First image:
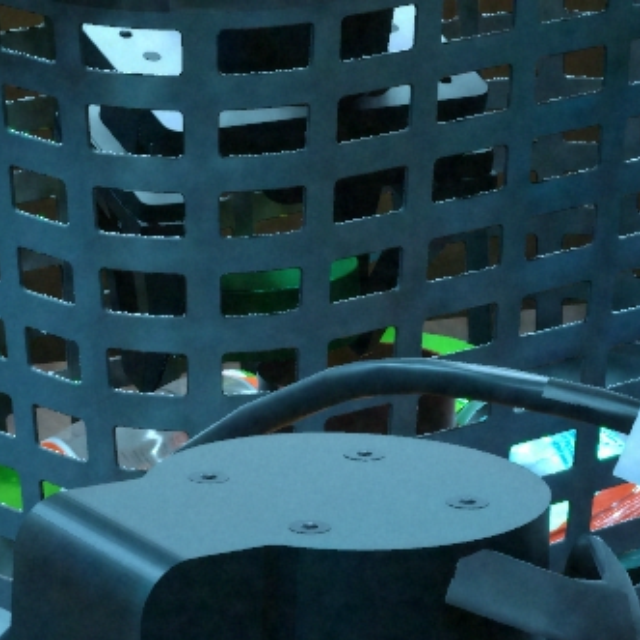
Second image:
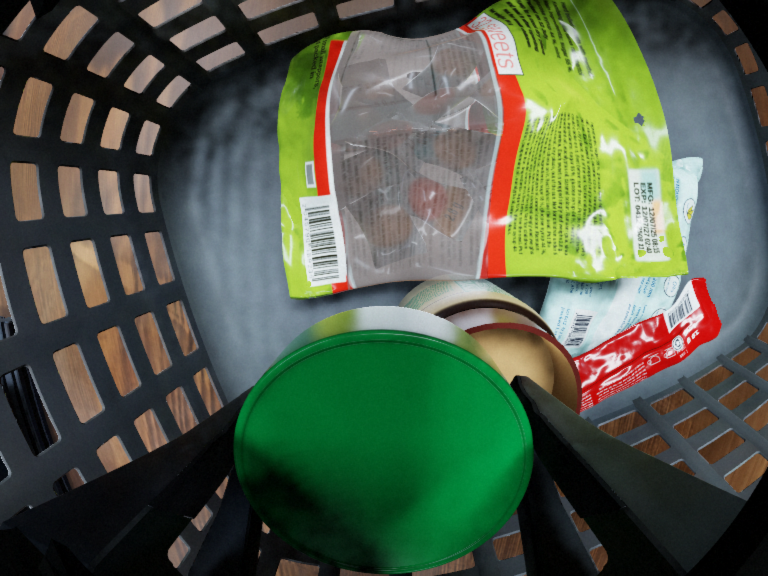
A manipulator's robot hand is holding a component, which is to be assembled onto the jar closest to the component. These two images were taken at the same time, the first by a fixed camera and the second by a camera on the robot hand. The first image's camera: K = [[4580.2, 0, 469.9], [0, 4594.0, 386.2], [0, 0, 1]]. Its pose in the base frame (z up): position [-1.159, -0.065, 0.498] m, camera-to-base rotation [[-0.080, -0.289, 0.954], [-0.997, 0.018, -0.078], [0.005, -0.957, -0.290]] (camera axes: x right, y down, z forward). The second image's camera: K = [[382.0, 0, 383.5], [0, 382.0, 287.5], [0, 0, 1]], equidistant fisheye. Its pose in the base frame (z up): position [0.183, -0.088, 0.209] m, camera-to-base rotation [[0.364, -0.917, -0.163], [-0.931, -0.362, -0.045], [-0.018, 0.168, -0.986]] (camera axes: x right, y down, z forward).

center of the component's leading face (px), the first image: (249, 333)
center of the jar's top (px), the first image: (356, 367)
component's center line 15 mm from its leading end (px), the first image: (248, 283)
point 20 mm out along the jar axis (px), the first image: (355, 302)
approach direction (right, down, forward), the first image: [-0.01, 0.96, 0.29]
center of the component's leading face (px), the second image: (384, 431)
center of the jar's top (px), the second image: (494, 417)
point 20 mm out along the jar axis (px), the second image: (512, 453)
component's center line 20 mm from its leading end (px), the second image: (382, 477)
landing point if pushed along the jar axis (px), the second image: (385, 407)
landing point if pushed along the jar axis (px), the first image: (250, 377)
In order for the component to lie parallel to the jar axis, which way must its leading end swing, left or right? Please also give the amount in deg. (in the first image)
left, 1 degree
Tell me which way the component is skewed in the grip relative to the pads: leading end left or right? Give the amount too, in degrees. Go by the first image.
0 degrees
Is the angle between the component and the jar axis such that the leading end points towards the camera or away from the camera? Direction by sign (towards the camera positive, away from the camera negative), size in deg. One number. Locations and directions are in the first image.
1
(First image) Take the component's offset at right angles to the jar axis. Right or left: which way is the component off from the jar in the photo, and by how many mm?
Left, 31.3 mm
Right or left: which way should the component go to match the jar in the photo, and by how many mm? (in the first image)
Right, 31.3 mm
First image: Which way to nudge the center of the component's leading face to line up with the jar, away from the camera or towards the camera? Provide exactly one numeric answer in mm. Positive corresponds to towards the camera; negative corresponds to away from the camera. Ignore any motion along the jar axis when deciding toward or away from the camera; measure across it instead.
-9.4
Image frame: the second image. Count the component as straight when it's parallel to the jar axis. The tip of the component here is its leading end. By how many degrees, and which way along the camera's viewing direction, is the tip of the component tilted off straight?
2° away from the camera
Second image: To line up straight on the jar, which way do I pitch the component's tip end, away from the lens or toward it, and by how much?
Toward the lens, 2°
